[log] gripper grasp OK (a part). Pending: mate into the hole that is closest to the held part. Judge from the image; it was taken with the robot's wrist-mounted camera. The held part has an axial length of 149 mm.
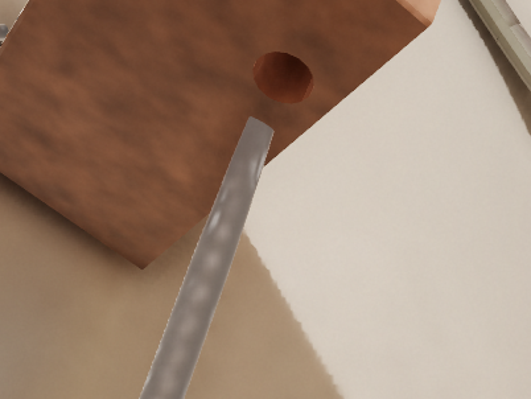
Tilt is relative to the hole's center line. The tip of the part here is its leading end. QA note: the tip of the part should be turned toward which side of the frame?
Right
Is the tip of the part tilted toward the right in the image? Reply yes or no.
no
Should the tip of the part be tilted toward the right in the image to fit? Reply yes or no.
yes
